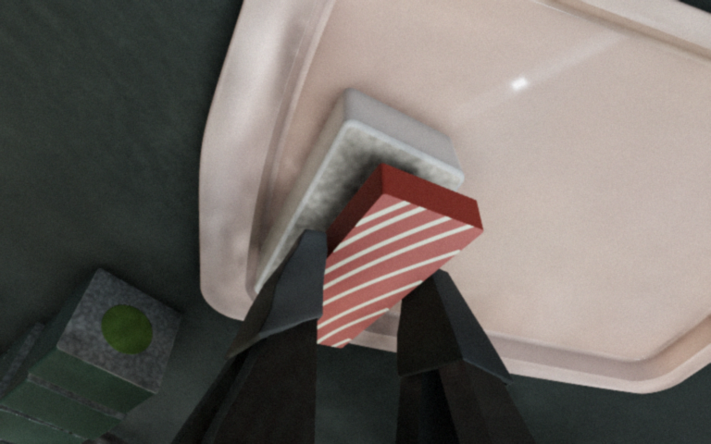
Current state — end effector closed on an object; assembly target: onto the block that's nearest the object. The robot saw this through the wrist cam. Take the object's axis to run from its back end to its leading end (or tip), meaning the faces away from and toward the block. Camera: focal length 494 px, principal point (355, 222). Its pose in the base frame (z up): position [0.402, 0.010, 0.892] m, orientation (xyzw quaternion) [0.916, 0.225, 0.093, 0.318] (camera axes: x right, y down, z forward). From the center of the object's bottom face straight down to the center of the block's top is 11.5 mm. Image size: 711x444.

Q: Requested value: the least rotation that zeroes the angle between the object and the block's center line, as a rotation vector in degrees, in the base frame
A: [-12, -6, 0]
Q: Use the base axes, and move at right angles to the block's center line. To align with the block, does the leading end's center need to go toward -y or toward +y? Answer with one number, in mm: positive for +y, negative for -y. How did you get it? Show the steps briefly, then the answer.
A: Move to the right ≈ -2.1 mm, along [0.87, 0.49, 0.00]
Move away from the viewer ≈ 3.0 mm, along [0.49, -0.87, 0.00]
y: -2.1 × 0.49 + 3.0 × -0.87 = -3.6 mm
Answer: -3.6
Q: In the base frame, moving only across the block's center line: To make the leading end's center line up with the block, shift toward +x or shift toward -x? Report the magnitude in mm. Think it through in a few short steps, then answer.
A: Move to the right ≈ -2.1 mm, along [0.87, 0.49, 0.00]
Move away from the viewer ≈ 3.0 mm, along [0.49, -0.87, 0.00]
x: -2.1 × 0.87 + 3.0 × 0.49 = -0.4 mm
Answer: 0.4 mm -x
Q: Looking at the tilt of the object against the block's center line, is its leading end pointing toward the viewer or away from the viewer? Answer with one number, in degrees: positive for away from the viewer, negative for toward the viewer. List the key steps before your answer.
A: Leading end at (357, 260)
10 mm back along its center line: (358, 291)
If it were straight, that would be at (358, 286)
The difference has a component of 6.1 px away from the viewer
At about 2.63 px/mm, that's 6.1 / 2.63 = 2.3 mm
Its back end leans asin(2.3 / 10) = 13° that way, so its leading end points toward the viewer
Answer: -13
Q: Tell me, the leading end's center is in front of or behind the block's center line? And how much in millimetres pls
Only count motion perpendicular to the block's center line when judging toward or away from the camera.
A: 3.0 mm in front
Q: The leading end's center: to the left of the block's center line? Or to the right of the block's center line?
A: Right
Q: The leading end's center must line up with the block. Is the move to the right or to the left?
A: Left
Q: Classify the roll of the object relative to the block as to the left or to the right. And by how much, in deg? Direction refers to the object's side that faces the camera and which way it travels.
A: 0°
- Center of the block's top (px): (349, 241)
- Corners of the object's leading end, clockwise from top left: (380, 161), (480, 198), (342, 323), (265, 306)
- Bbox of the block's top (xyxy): [249, 122, 468, 326]
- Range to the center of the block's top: 14.8 cm
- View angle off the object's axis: 57°
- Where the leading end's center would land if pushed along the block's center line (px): (356, 233)
